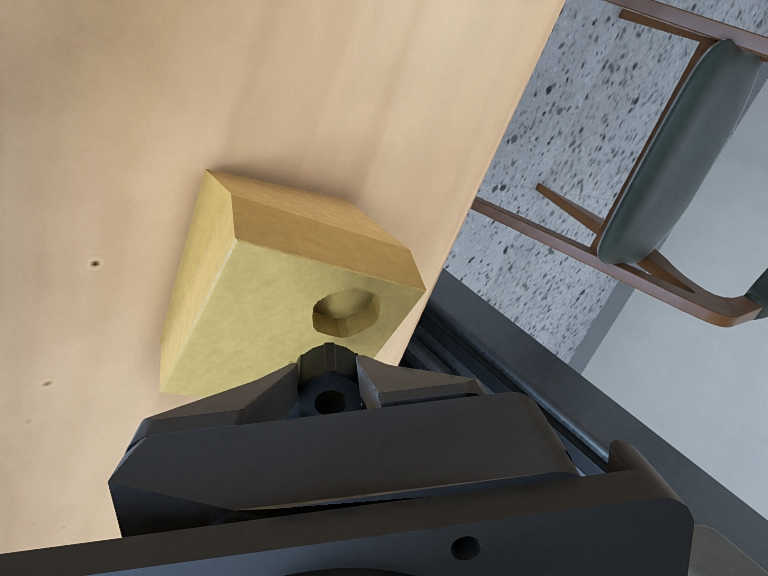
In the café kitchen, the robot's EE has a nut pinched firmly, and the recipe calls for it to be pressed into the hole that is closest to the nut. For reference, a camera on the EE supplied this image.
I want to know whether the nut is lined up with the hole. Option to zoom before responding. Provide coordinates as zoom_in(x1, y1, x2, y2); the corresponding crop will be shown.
zoom_in(230, 260, 420, 450)
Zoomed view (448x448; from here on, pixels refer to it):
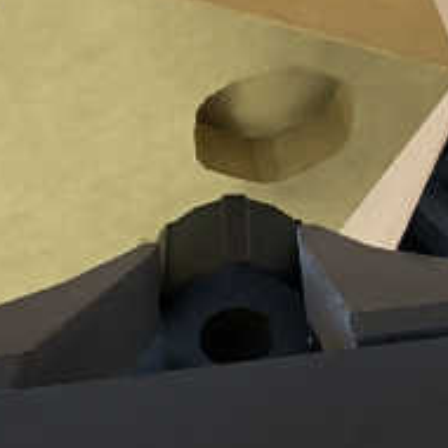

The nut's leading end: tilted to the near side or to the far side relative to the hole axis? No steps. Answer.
Far side

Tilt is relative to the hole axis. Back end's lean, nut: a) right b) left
b

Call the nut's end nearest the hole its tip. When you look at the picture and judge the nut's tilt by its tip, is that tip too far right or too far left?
The tip is too far right.

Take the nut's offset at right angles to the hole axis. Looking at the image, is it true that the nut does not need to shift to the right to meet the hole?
No

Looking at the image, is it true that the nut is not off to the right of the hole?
Yes

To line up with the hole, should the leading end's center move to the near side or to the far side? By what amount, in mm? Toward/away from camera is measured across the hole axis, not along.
0.7 mm to the near side

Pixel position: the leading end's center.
(233, 257)

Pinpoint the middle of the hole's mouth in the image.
(275, 126)

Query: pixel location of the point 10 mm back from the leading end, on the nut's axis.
(236, 306)

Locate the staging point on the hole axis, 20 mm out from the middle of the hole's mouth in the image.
(303, 235)

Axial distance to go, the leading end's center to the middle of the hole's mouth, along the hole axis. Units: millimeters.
20.2 mm

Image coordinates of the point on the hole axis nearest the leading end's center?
(304, 236)

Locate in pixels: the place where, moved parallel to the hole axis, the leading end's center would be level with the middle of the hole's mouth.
(209, 145)

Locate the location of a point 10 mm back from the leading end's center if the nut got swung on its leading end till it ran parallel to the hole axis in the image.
(247, 319)

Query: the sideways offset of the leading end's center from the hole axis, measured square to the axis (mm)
9.6
